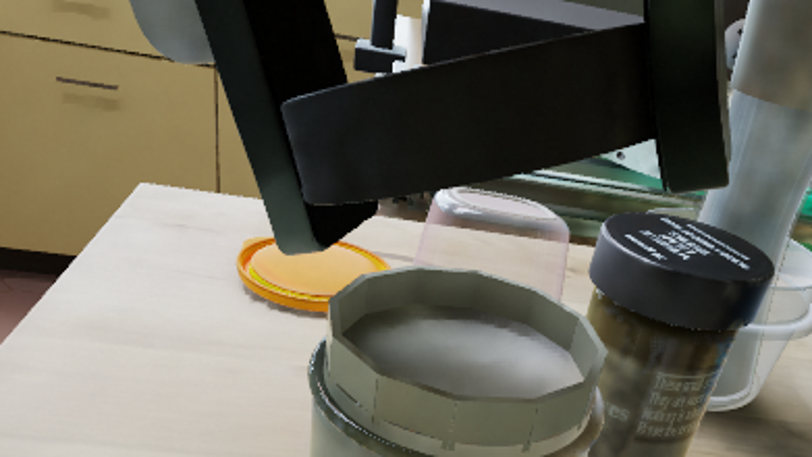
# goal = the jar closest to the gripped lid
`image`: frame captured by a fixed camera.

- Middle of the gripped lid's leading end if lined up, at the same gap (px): (499, 163)
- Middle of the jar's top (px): (468, 324)
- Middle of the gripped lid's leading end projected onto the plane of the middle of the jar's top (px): (457, 325)
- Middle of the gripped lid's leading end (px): (486, 162)
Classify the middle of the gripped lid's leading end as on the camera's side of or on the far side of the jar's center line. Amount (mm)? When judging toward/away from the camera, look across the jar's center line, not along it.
Camera's side, 0.8 mm
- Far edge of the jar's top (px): (478, 269)
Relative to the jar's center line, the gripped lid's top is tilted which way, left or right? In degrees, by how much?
Left, 21°
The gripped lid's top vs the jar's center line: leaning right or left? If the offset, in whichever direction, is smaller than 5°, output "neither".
Left
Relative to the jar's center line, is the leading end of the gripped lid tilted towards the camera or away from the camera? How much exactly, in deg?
Towards, 10°
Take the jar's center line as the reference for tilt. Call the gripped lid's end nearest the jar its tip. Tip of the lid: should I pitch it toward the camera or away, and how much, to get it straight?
Away, 10°
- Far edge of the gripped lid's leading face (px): (500, 146)
